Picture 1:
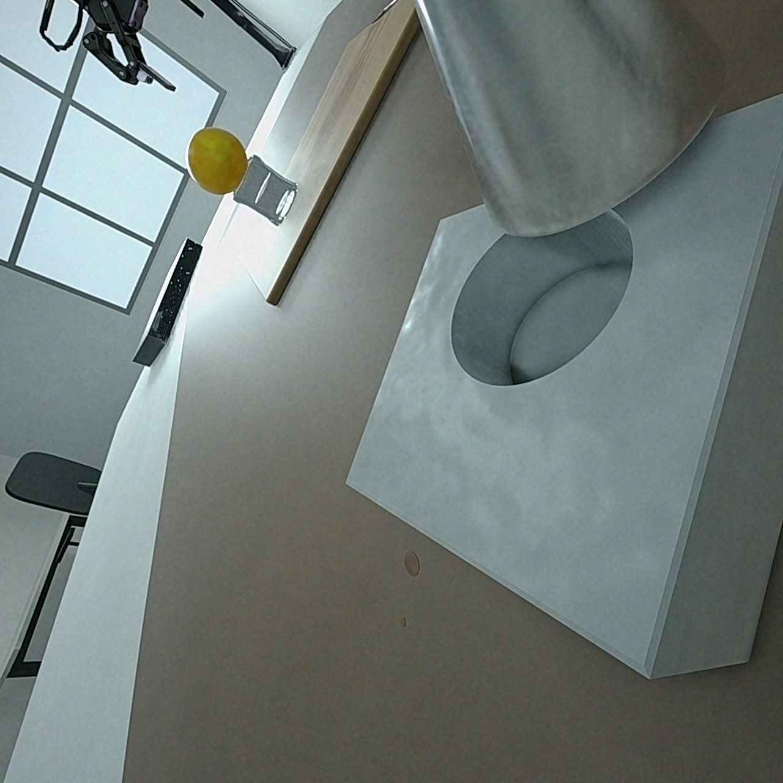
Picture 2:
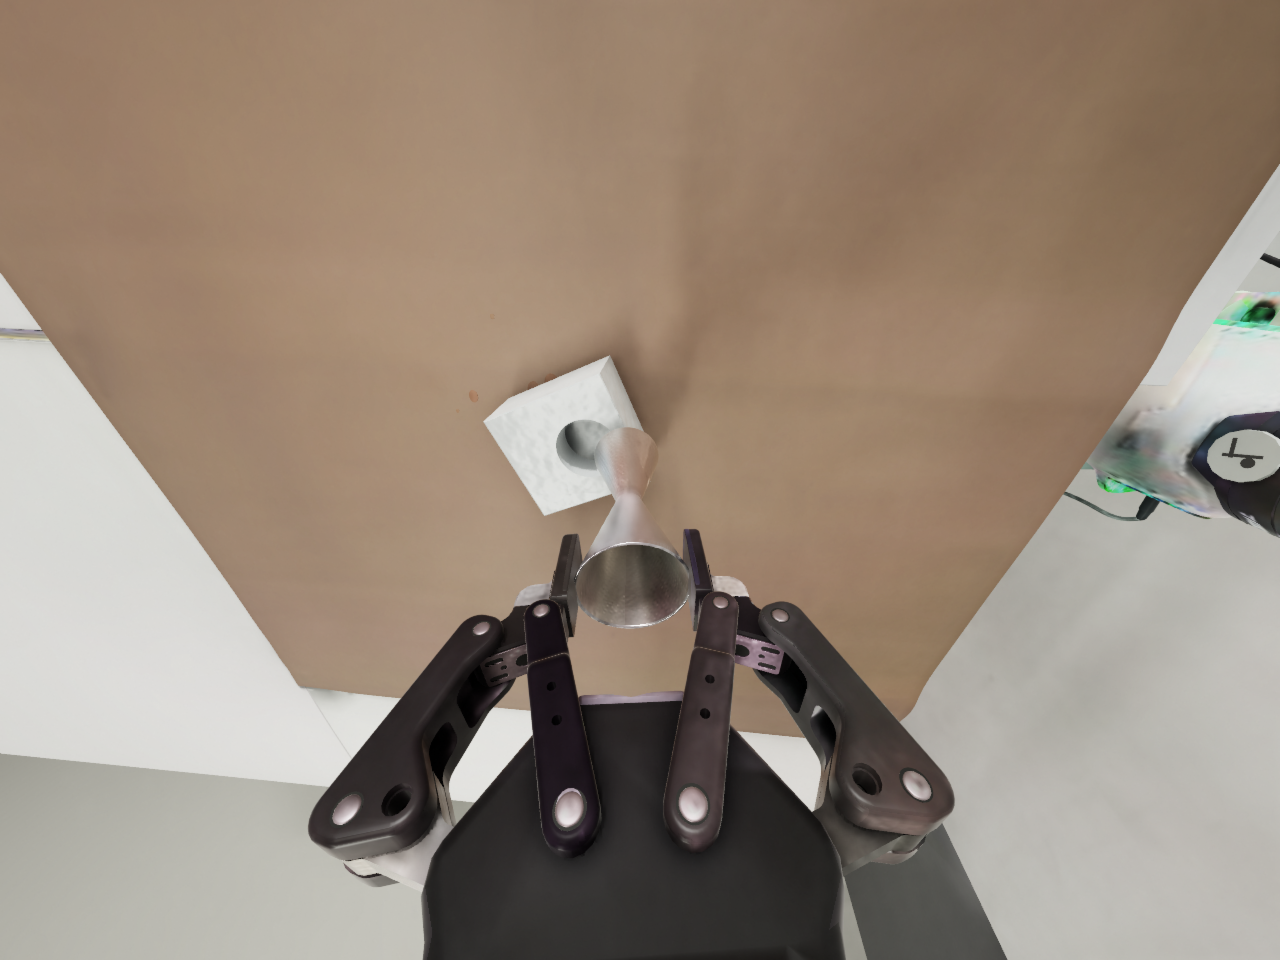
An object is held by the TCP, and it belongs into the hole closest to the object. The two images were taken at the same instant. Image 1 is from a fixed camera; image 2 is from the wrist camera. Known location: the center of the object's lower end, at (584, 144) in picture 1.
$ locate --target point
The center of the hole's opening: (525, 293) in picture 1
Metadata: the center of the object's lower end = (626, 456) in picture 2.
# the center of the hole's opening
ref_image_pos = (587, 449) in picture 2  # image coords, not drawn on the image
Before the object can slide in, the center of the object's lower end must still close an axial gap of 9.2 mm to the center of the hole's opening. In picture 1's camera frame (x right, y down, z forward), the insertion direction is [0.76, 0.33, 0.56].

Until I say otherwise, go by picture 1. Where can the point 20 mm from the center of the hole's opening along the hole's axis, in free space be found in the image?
(465, 244)
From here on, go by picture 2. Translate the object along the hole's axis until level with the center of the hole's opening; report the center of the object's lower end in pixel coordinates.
(627, 450)
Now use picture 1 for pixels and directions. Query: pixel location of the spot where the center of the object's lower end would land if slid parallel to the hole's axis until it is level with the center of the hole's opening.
(606, 174)
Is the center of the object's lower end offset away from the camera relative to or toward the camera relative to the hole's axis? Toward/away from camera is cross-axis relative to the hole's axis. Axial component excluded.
away
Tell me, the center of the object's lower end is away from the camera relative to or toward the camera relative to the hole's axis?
away
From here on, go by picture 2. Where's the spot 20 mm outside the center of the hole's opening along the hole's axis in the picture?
(581, 463)
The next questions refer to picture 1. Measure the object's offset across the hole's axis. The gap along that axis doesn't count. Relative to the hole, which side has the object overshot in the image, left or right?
Right
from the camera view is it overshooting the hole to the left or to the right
to the right
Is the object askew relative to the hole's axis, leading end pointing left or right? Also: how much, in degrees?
6 deg left
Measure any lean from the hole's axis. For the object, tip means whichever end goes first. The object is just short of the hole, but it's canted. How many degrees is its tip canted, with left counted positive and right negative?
+6°
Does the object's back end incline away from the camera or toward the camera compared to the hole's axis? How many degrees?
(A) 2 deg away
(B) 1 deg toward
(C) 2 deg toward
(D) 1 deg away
A
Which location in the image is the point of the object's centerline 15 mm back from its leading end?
(548, 74)
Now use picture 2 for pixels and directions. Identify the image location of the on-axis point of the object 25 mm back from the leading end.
(627, 475)
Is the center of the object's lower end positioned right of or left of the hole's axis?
right
